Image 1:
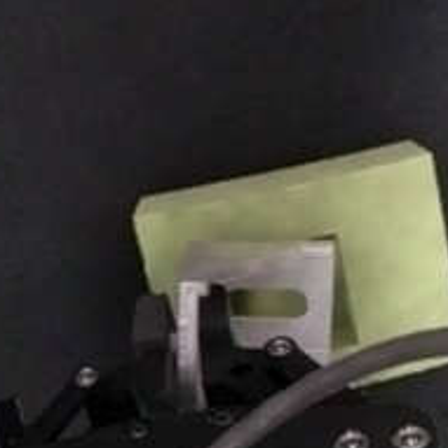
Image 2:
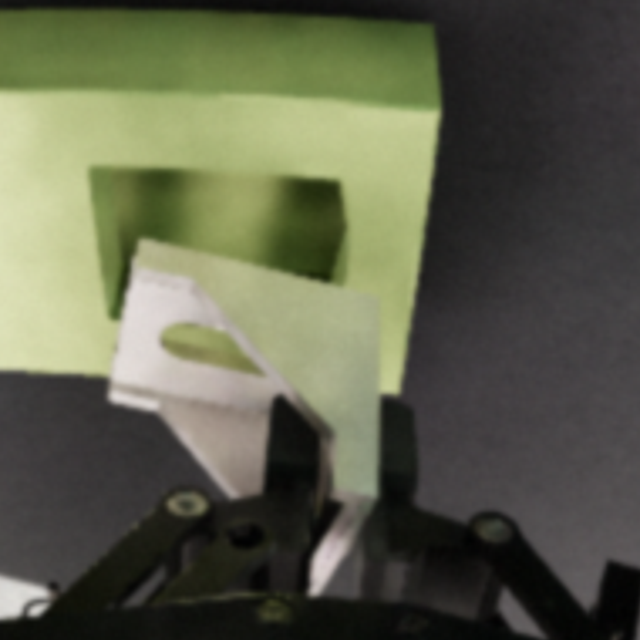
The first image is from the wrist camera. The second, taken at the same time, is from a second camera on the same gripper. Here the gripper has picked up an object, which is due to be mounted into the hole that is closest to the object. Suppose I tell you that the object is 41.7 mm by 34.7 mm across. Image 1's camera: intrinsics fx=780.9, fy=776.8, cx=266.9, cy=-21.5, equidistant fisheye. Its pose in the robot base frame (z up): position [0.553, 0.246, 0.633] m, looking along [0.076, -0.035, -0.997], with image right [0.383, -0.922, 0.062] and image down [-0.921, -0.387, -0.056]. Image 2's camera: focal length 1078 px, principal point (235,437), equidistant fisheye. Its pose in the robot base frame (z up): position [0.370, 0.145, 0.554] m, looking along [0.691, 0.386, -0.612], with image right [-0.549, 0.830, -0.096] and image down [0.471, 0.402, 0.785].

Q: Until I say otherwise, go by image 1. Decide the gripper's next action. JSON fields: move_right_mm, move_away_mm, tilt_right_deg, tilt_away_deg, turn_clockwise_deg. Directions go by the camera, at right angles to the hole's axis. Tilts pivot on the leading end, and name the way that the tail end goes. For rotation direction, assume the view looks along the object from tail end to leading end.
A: {"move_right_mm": 4.8, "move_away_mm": 7.2, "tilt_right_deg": 0, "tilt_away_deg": 1, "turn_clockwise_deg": -13}

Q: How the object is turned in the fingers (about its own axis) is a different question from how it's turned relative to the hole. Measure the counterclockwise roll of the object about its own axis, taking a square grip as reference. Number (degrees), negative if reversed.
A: -12

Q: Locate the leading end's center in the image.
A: (256,297)

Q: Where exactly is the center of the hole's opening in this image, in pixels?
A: (275,306)

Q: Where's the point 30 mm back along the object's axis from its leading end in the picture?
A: (262,337)

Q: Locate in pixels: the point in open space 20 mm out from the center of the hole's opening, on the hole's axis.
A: (280,332)

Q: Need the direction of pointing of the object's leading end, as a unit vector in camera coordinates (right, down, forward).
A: [-0.06, 0.08, 1.00]

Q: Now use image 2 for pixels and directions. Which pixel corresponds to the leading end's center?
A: (242,326)

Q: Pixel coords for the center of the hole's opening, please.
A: (221,253)

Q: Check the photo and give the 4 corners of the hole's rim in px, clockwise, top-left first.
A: (86,165), (355,177), (341,334), (107,320)

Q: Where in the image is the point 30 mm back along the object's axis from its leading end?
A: (224,471)

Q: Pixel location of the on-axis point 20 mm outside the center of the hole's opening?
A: (208,338)

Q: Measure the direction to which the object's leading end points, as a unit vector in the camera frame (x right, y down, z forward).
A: [0.10, -0.80, 0.59]

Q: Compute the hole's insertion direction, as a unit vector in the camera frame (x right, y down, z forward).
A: [0.10, -0.79, 0.61]

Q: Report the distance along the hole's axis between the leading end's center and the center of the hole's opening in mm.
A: 9.6 mm

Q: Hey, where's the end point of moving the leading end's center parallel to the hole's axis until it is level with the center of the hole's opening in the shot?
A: (247,286)

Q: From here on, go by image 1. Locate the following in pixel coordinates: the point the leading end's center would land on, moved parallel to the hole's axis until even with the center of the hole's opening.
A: (254,286)

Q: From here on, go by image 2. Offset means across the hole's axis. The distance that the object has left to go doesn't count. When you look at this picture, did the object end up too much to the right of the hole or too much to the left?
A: right
